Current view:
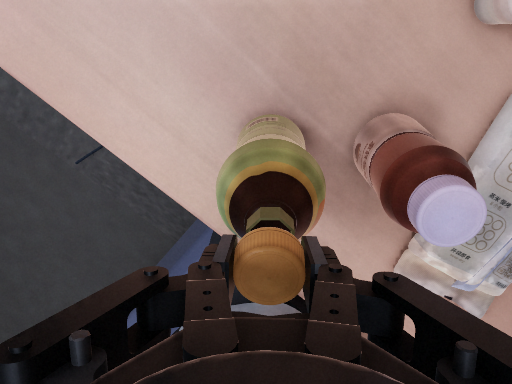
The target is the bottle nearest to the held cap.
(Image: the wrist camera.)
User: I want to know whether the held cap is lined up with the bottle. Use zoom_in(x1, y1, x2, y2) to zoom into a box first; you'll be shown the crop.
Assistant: zoom_in(200, 180, 340, 320)
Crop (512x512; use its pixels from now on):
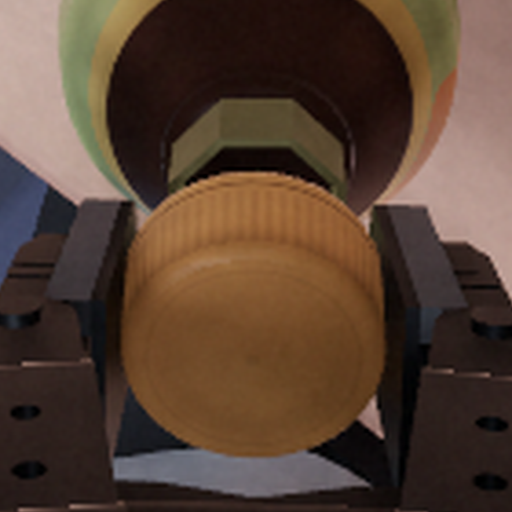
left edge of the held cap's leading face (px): (125, 275)
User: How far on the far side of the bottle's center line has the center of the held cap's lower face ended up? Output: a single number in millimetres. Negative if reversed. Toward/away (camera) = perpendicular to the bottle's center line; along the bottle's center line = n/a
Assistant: -3.1
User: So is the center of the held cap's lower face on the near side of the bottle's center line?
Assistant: yes
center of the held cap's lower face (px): (253, 277)
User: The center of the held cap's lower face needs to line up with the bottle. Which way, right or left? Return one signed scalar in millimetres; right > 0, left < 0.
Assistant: 0.4
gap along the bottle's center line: 20.8 mm
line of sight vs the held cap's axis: 35°
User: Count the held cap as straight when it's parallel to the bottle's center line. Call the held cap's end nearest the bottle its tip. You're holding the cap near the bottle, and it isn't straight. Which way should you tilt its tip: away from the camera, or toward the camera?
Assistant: away
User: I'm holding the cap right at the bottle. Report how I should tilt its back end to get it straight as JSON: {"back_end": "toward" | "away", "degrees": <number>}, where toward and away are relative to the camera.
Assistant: {"back_end": "toward", "degrees": 3}
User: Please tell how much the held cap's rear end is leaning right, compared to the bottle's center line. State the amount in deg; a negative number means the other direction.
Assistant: 0
